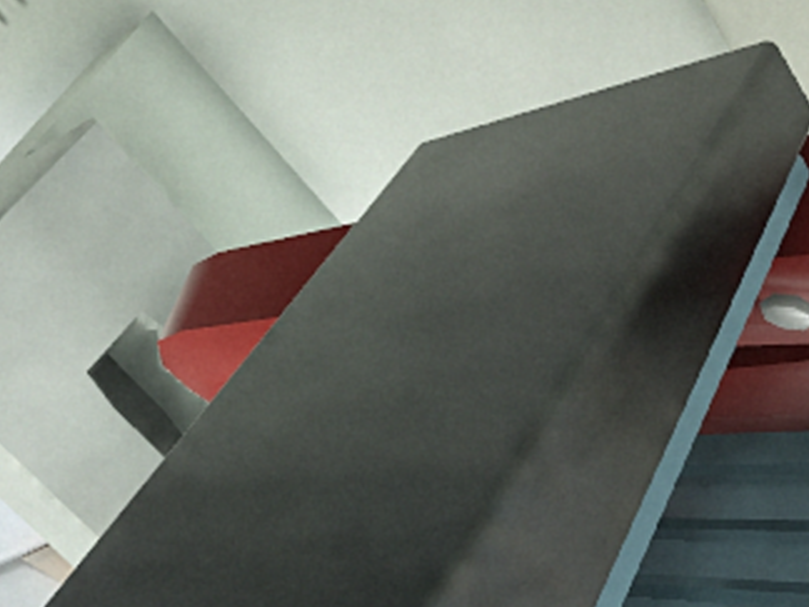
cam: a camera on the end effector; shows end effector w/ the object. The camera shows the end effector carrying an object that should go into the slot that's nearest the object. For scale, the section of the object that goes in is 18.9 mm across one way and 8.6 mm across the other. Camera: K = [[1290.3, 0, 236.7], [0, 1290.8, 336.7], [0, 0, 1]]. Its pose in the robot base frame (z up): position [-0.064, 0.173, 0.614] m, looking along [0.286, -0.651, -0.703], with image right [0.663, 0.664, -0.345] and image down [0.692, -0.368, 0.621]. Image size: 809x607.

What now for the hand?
Tilt the object's back end 11.4 degrees toward the camera, pivoting on its leading end. Turn it 13.7 degrees clockwise, as seen from its back end. Move the object 4.9 mm down in the image and 1.9 mm away from the camera. Then guide it straight in.
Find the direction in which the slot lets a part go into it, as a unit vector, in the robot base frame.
[0.00, -0.89, -0.46]
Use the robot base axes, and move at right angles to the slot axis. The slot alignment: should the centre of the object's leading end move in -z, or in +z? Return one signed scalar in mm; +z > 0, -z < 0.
1.9
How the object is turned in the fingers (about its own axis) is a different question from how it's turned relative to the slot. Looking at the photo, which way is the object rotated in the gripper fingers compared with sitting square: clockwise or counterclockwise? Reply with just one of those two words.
counterclockwise
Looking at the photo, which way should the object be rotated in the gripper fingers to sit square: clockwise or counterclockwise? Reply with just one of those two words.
clockwise
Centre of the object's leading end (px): (212, 357)
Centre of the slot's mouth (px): (182, 410)
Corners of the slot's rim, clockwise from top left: (145, 306), (275, 441), (218, 511), (82, 376)
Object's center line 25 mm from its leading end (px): (407, 337)
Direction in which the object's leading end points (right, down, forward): [-0.60, 0.07, 0.80]
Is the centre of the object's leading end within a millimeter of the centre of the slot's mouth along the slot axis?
No
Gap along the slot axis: 11.8 mm
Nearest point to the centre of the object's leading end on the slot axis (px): (233, 411)
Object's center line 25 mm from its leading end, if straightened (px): (355, 347)
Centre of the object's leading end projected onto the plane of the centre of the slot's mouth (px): (163, 361)
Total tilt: 11.5 degrees
